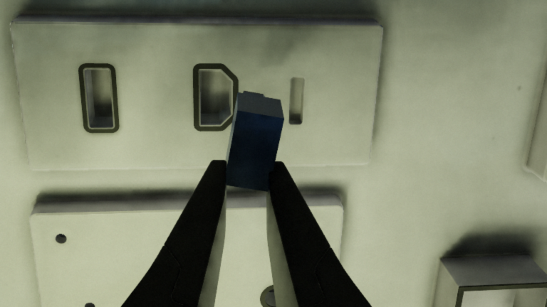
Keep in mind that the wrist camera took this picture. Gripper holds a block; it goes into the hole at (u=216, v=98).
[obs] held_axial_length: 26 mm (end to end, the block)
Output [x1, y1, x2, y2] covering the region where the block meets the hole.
[170, 30, 310, 170]
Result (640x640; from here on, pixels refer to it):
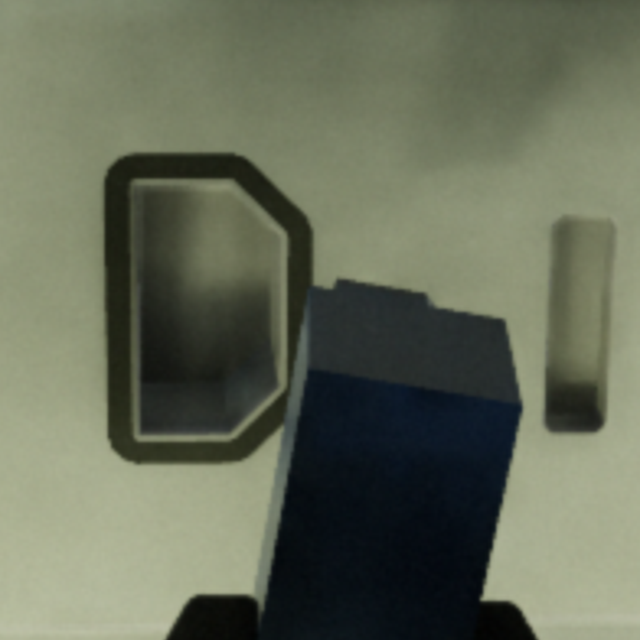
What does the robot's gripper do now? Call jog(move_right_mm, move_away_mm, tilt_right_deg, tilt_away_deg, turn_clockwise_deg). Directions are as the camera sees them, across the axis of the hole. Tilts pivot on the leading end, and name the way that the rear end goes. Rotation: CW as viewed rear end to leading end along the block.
jog(-9.8, -2.0, 4, 1, 0)
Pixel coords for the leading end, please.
(373, 408)
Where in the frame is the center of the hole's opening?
(209, 311)
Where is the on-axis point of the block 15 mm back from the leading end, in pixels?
(377, 489)
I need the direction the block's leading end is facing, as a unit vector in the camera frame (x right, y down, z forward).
[-0.05, -0.38, 0.92]
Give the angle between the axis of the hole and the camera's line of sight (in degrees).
17.3
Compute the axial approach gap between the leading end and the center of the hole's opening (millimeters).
20.7
